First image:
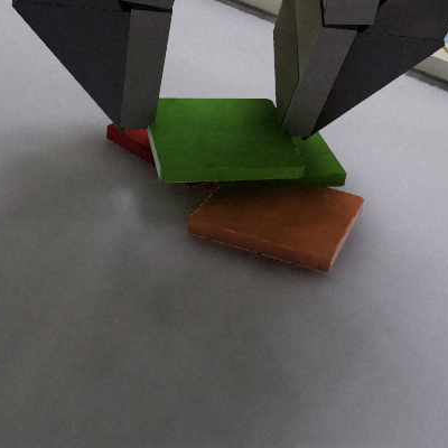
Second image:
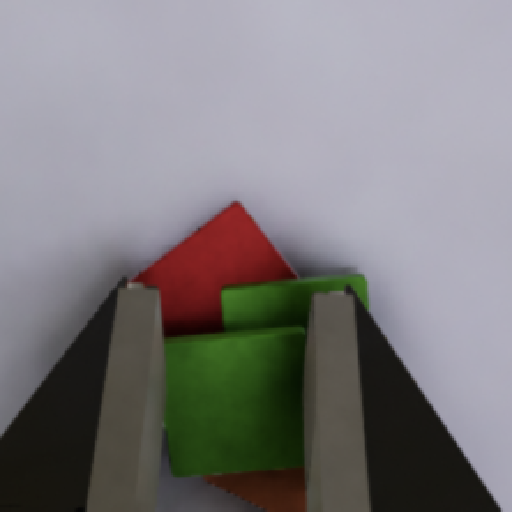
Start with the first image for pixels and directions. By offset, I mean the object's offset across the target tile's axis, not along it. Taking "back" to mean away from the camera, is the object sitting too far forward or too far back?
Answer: too far forward

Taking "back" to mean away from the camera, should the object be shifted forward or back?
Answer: back

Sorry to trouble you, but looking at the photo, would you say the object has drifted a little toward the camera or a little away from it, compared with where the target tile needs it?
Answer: toward

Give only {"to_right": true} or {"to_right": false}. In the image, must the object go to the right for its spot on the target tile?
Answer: {"to_right": true}

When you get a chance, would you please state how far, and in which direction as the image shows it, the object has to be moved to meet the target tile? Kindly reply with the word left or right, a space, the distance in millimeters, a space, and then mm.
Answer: right 9.3 mm

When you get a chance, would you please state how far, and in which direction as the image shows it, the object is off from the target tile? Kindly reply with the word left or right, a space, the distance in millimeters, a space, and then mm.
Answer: left 9.3 mm

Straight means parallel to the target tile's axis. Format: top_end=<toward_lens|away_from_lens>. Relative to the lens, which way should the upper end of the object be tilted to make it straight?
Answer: top_end=away_from_lens

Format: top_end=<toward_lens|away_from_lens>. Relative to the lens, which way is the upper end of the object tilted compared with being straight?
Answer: top_end=toward_lens

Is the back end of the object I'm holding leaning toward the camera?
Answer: Yes.

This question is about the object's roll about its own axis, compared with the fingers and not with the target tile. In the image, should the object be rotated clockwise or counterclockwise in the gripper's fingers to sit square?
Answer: clockwise
